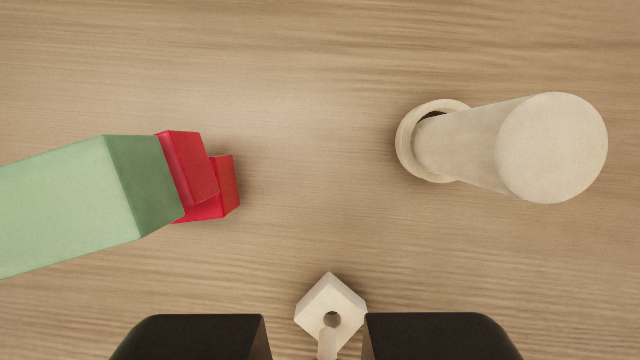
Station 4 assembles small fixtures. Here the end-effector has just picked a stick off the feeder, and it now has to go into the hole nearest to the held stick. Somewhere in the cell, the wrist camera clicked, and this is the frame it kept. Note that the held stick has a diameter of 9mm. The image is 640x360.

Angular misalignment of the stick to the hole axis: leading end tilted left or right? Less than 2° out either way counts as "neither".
neither

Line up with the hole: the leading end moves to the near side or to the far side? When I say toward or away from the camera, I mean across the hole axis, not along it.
near side

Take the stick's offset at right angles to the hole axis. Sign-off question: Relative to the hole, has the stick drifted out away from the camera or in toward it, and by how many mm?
Out away from the camera, 3 mm

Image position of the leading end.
[327, 334]

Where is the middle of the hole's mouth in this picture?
[332, 320]

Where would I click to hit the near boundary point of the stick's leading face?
[327, 326]

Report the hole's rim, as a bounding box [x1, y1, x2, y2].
[323, 311, 341, 328]

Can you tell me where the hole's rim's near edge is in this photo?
[332, 311]

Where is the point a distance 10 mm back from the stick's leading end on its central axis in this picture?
[327, 346]

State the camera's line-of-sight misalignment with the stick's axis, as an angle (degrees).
33

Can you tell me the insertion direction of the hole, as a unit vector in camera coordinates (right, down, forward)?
[0.02, -0.13, 0.99]

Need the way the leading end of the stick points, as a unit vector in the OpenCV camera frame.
[0.03, -0.12, 0.99]

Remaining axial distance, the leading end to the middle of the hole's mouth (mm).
8 mm

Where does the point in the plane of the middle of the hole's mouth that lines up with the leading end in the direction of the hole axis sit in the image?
[327, 325]
